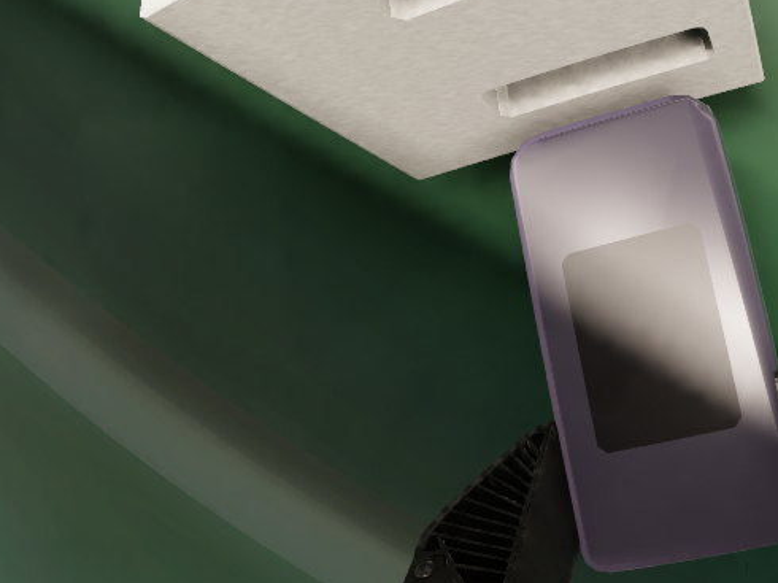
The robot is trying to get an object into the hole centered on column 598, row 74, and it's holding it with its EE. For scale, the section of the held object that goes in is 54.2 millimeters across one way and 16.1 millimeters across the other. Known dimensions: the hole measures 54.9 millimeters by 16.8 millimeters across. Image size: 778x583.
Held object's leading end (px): [608, 121]
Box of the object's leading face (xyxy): [523, 89, 694, 150]
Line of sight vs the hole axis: 62 degrees
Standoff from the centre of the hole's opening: 3.5 mm
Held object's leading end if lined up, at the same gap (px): [600, 87]
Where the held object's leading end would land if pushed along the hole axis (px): [606, 109]
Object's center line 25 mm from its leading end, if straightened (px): [627, 212]
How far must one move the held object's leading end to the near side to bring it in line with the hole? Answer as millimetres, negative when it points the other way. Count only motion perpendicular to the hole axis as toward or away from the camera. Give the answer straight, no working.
20.2
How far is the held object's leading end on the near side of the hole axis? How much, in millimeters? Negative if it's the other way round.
-20.2
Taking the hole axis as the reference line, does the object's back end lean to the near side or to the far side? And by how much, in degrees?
3 degrees to the far side
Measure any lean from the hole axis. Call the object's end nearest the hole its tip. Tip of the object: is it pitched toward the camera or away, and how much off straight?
Toward, 3°
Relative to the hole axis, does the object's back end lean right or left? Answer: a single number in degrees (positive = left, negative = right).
-1
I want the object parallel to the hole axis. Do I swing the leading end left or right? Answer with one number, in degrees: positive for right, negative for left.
1
